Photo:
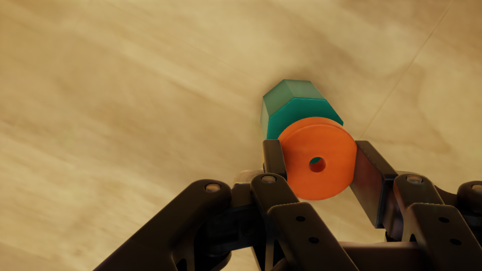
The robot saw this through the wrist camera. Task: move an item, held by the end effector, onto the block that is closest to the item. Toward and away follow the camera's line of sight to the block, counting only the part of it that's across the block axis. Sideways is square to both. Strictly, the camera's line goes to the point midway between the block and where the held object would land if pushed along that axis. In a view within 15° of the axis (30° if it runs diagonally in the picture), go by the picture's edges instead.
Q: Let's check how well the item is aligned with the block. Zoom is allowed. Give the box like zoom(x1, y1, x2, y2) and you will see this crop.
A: zoom(220, 50, 390, 220)
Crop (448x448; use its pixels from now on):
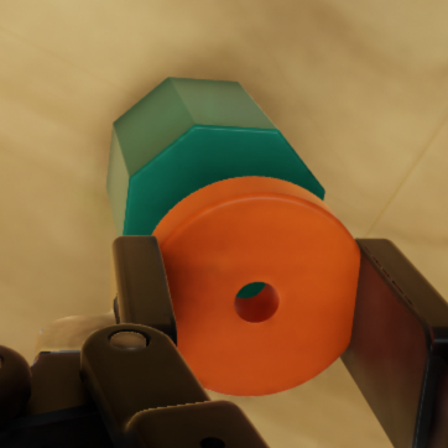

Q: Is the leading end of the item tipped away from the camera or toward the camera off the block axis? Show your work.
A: Leading end at (244, 276)
10 mm back along its center line: (256, 300)
If it were straight, that would be at (257, 302)
The difference has a component of 1.8 px toward the camera
At about 5.39 px/mm, that's 1.8 / 5.39 = 0.3 mm
Its tail end leans asin(0.3 / 10) = 2° that way, so its leading end points away from the camera
Answer: away

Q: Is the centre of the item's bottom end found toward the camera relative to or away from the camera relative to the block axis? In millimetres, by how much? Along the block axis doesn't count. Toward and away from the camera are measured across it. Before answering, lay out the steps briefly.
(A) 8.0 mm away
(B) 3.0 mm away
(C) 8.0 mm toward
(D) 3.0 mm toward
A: Leading end at (244, 276), block at (221, 222)
Gap along the axis ≈ 17.7 mm
Pushed straight on, it lands at (225, 237)
Its miss has a component of 14.3 px away from the camera
Scale that way ≈ 4.81 px/mm
Offset = 14.3 / 4.81 = 3.0 mm
Answer: B

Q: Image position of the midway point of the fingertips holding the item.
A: (246, 287)

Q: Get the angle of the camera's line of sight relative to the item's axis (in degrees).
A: 26°

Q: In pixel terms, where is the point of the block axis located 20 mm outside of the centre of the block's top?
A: (243, 266)

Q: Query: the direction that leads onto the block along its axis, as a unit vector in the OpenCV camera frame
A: [-0.03, -0.37, 0.93]

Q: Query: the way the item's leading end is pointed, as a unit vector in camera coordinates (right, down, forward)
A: [-0.01, -0.35, 0.94]

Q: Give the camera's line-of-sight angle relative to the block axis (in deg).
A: 24°
